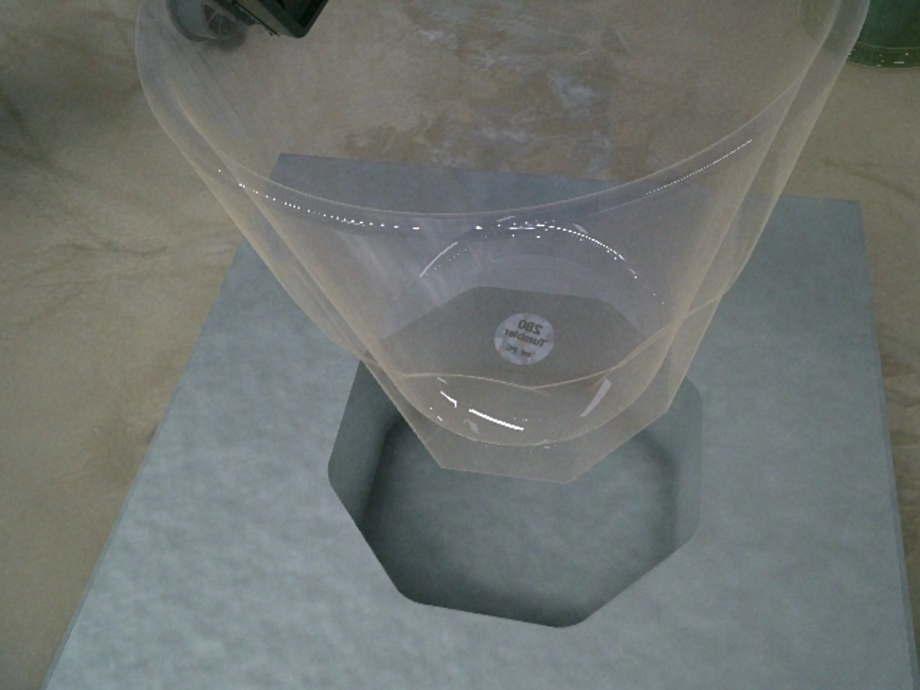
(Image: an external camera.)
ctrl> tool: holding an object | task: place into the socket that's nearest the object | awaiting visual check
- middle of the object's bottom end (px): [525, 345]
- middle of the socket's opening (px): [516, 433]
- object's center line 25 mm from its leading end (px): [517, 277]
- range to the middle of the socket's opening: 15.7 cm
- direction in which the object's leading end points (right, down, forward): [0.13, 0.51, 0.85]
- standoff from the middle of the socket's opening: 2.6 mm
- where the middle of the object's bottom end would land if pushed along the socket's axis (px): [525, 352]
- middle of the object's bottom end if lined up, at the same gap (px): [516, 427]
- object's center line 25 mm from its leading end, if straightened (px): [525, 271]
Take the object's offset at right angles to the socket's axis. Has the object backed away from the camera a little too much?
Yes
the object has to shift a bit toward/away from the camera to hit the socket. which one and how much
toward, 19.6 mm
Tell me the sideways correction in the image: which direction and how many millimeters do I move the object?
Left, 2.0 mm
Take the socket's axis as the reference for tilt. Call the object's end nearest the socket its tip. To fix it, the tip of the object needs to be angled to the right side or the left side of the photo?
It needs to be angled to the left side.
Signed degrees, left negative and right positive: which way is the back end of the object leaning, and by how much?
-3°
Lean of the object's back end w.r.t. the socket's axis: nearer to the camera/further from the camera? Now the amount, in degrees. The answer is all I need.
3 degrees nearer
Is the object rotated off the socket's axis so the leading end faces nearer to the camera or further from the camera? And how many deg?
3 degrees further
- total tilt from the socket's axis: 4 degrees
